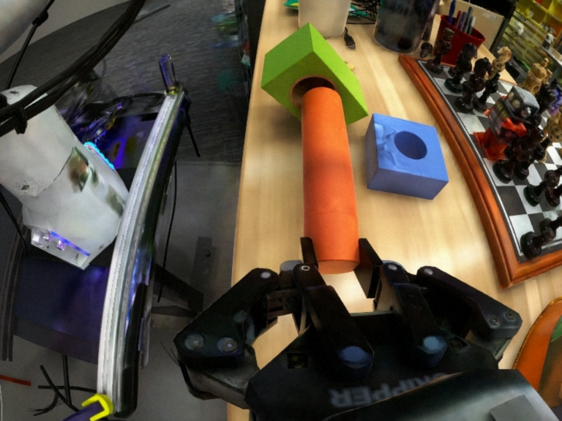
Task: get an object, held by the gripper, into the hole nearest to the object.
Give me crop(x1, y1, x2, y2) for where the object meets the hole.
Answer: crop(190, 20, 410, 240)
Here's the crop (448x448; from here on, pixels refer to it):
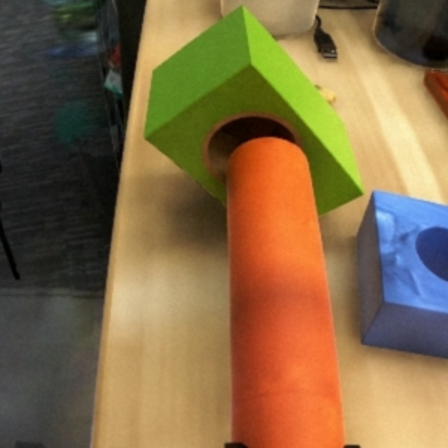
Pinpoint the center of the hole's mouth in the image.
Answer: (252, 153)
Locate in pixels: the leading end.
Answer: (267, 168)
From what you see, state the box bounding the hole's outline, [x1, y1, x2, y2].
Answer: [207, 116, 298, 186]
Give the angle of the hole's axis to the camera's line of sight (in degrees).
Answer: 38
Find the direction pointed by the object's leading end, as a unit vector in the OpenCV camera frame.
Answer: [0.03, -0.90, 0.44]
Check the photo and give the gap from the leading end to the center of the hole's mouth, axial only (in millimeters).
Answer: 5.8
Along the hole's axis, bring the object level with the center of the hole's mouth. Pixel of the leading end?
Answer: (266, 160)
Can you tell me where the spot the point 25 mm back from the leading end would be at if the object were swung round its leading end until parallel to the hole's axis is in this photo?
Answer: (271, 205)
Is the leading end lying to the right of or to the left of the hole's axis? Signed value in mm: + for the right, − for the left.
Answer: 5.7
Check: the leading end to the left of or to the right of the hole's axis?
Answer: right
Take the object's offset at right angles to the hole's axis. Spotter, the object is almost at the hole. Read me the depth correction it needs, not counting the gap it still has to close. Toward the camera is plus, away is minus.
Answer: +5.1 mm
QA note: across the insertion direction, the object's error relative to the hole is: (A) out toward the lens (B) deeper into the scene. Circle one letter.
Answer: B
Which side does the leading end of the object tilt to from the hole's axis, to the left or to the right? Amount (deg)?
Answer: 1° right
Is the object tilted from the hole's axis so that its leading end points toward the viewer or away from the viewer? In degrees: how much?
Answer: 1° toward
